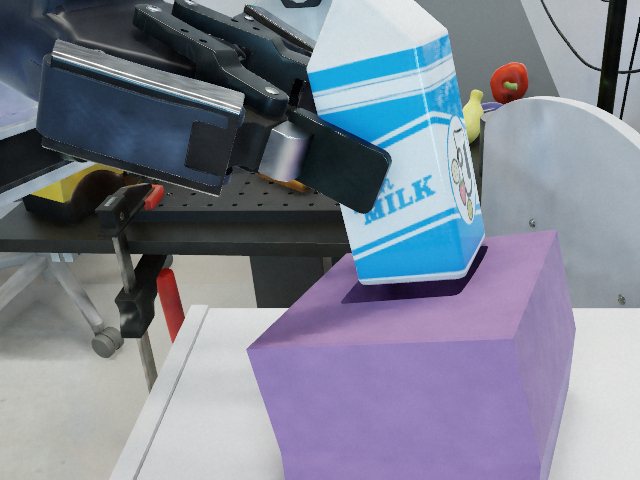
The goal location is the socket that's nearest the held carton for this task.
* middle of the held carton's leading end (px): (424, 262)
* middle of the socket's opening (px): (416, 273)
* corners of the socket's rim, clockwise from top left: (381, 256), (492, 244), (461, 295), (336, 304)
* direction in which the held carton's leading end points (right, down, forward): [0.24, 0.93, 0.29]
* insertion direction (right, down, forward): [0.27, 0.93, 0.26]
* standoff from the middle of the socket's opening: 1.9 mm
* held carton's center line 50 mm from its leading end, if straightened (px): (391, 129)
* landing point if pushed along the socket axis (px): (426, 266)

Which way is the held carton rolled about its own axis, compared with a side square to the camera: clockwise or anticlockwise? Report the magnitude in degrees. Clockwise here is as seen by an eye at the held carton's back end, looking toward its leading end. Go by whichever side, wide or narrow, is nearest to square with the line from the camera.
clockwise, 19°

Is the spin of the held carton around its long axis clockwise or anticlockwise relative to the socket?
anticlockwise

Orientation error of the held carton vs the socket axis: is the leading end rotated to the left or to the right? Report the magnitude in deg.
left, 2°

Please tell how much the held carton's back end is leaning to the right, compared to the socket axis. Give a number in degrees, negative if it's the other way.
2

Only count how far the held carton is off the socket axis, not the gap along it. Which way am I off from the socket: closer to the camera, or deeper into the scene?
Deeper into the scene.

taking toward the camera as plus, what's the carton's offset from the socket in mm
-4.6 mm

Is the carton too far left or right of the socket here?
right

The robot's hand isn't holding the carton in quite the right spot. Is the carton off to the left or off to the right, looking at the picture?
It's off to the right.

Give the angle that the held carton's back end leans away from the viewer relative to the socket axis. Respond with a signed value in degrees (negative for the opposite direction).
-1
